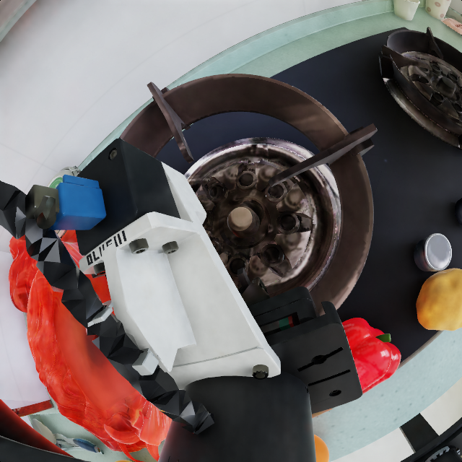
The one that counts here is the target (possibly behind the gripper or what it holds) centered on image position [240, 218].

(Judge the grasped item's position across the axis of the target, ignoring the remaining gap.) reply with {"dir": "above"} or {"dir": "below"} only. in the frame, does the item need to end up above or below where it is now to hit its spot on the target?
{"dir": "above"}
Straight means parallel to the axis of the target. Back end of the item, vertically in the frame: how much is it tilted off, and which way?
14°, down
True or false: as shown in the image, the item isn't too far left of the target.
False
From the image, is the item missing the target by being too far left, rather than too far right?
Yes
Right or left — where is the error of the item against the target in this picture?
Left
